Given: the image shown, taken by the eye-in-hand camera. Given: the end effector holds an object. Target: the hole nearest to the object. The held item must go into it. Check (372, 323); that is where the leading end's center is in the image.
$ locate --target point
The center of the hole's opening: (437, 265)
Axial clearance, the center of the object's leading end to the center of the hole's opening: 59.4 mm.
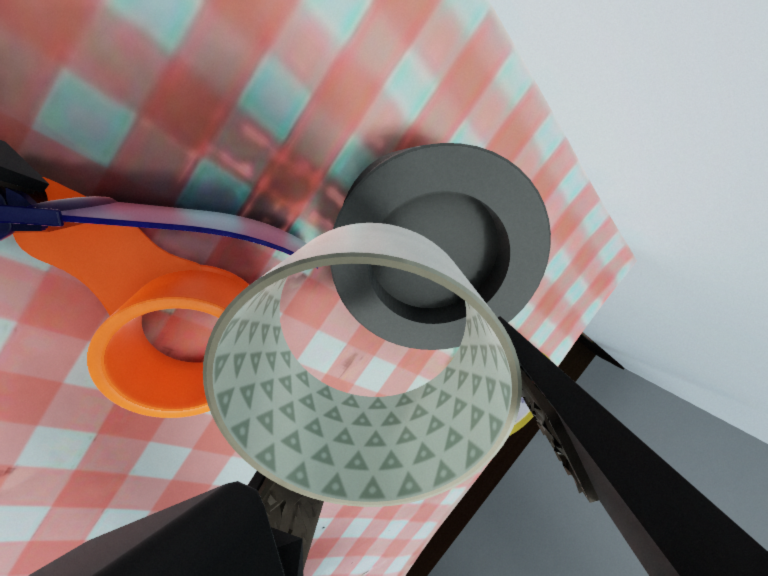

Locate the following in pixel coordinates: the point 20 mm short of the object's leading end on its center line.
(368, 351)
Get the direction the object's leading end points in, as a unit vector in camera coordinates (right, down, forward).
[0.03, -0.36, 0.93]
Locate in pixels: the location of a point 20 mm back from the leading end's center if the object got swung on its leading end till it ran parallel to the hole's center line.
(368, 356)
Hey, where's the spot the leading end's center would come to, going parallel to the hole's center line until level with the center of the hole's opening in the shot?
(378, 266)
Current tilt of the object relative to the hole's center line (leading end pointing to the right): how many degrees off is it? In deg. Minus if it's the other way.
-1
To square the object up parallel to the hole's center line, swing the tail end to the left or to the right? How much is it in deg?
1 deg left
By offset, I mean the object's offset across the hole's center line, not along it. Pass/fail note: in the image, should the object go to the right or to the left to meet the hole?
To the right
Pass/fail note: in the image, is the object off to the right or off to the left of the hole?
Off to the left
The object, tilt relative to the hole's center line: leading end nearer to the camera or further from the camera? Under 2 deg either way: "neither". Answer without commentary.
further
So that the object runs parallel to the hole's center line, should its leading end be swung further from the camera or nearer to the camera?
nearer
